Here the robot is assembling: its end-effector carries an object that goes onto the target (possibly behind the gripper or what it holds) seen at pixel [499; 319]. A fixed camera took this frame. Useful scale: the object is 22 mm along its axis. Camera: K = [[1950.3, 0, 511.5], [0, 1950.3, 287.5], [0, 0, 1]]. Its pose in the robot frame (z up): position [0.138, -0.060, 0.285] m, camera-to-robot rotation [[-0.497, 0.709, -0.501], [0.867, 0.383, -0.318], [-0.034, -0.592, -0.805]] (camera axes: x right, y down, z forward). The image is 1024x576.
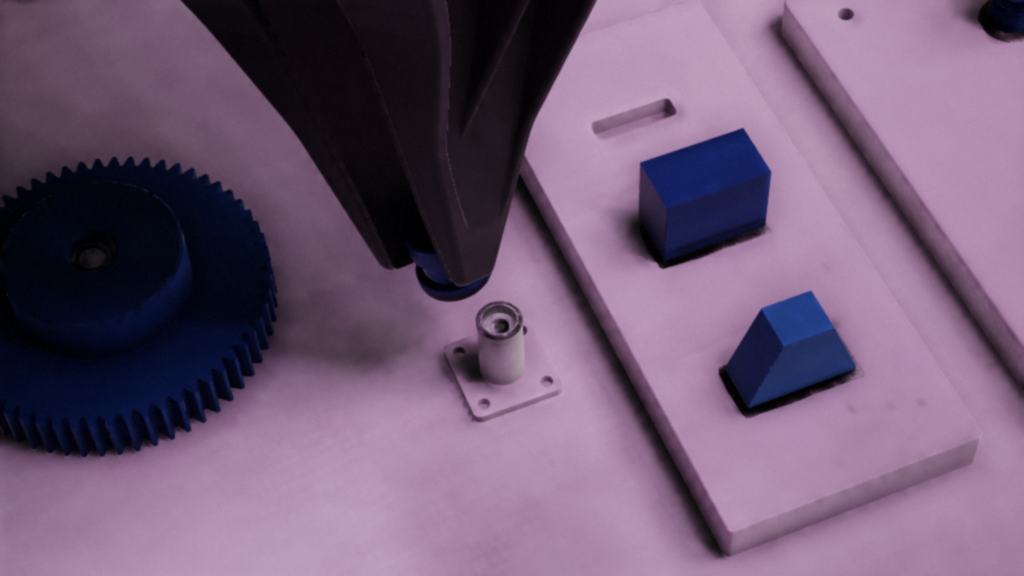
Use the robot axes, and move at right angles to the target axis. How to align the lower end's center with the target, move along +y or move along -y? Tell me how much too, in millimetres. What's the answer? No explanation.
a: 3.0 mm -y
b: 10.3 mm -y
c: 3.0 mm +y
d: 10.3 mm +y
d
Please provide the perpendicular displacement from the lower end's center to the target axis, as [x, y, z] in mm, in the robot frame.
[2.9, 10.3, 0.0]
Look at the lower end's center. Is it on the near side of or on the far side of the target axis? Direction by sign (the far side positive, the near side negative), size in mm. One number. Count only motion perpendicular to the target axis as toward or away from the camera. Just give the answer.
+8.2
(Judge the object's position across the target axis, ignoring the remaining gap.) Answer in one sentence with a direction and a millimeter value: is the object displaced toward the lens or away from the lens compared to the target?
It is displaced 8.2 mm away from the lens.
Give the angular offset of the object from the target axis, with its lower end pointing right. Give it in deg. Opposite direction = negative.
+11
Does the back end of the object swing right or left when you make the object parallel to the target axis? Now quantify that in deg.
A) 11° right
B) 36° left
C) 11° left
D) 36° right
A
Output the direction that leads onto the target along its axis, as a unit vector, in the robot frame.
[0.00, 0.00, -1.00]
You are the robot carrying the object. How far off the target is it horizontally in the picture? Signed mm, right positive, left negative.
-6.9 mm
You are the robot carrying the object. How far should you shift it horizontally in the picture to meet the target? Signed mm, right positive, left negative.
+6.9 mm
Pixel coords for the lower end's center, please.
[456, 271]
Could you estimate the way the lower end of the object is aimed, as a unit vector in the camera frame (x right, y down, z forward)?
[0.22, 0.57, 0.79]
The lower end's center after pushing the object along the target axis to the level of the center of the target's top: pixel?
[457, 285]
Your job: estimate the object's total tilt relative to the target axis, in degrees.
11
